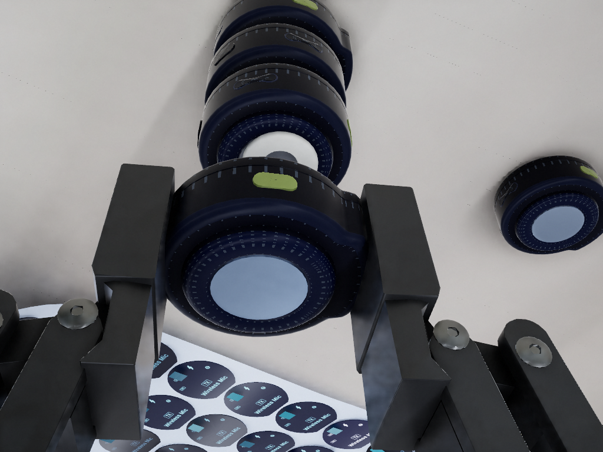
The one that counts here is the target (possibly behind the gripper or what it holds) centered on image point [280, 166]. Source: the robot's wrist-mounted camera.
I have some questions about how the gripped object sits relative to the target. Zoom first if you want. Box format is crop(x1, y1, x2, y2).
crop(100, 20, 460, 380)
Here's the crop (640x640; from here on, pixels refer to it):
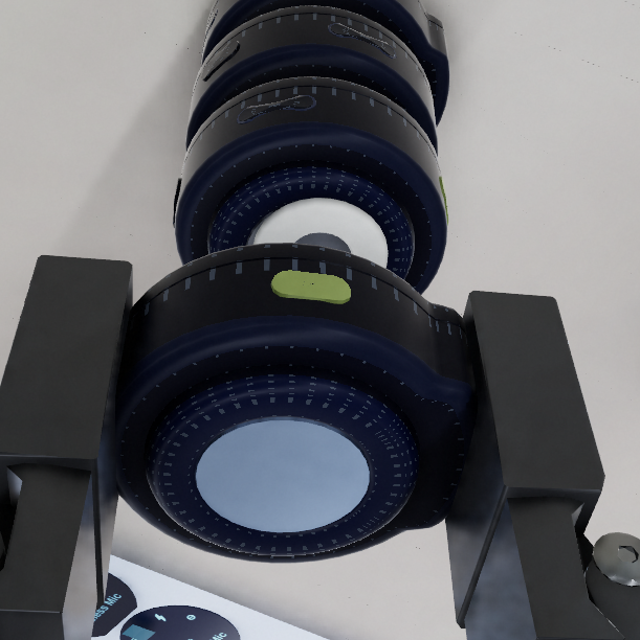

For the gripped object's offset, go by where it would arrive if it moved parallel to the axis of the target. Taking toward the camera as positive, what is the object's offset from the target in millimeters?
6 mm

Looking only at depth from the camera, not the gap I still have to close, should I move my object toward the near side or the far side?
Toward the far side.

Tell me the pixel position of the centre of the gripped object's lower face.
(294, 372)

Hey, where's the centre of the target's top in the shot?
(320, 260)

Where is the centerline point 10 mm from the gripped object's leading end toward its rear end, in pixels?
(294, 459)

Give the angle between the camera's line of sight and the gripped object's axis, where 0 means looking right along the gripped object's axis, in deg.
45 degrees

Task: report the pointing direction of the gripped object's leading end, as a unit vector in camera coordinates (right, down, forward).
[-0.04, -0.70, 0.71]

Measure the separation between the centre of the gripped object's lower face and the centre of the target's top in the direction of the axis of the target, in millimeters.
23 mm

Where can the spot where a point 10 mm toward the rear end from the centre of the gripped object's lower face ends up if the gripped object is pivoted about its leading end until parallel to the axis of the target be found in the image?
(292, 460)

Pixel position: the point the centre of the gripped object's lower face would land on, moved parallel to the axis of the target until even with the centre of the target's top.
(298, 212)
